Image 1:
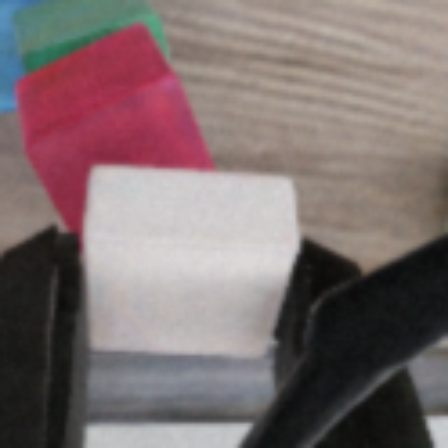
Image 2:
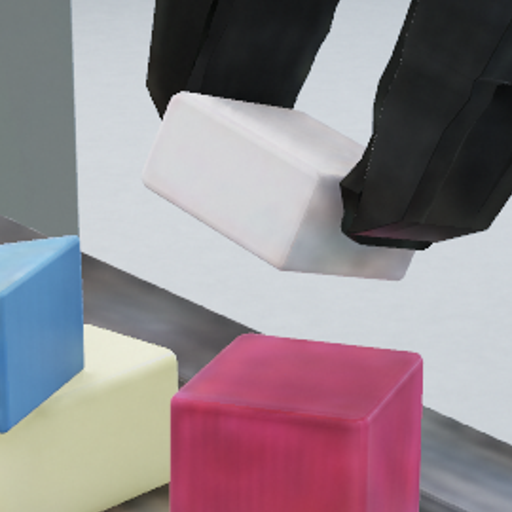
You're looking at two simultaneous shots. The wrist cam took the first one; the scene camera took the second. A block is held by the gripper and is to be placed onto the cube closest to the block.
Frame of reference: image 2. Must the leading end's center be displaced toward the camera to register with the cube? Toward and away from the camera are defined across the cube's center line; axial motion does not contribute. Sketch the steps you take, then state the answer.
Image 2: leading end at [270, 234], cube at [298, 372]
Image 1: leading end at [184, 229], cube at [130, 176]
Let g be the gap along the axis, d the offset away from image 2's camera, and s the offset to the right in image 2
s ≈ -3.9 mm
In image 2 it looks 20.1 mm out along the axis: 0.94 g + 0.35 d = 20.1
In image 1 it looks 11.3 mm out along the axis: 0.51 g + 0.8 d + 0.33 s = 11.3
Solving: g = 20.4 mm, d = 2.8 mm
Final answer: yes

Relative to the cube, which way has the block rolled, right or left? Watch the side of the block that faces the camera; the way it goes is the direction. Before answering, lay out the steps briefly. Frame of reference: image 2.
Across its leading end, its midline runs from [199, 190] to [344, 279]
Matched to the cube, that would run from [178, 190] to [363, 278]
So it's rolled about 23° left
Final answer: left

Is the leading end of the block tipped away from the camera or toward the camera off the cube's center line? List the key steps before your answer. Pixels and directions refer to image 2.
If it were straight, the block would be seen about 72° from end-on
It's seen about 77° from end-on
Its tail end leans 77 - 72 = 5° away from the camera, so its leading end points toward the camera
Final answer: toward

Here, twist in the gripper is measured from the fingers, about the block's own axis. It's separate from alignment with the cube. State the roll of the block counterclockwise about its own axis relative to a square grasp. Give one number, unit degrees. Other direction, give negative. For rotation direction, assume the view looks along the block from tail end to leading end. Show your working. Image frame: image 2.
Across its leading end, its midline runs from [199, 190] to [344, 279]
Square in the fingers, that would run from [197, 190] to [346, 279]
So it's rolled about 1° clockwise
Final answer: -1
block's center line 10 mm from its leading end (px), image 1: [184, 278]
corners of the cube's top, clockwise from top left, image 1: [19, 144], [176, 71], [231, 205], [90, 271]
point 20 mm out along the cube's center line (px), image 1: [154, 233]
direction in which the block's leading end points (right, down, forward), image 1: [0.00, -0.80, 0.60]
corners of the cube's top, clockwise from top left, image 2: [165, 396], [239, 328], [425, 349], [362, 420]
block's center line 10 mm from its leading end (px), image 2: [295, 171]
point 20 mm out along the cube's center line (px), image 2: [297, 242]
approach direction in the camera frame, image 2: [0.02, 0.94, 0.33]
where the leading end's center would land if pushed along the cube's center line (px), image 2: [271, 365]
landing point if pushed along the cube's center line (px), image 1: [157, 171]
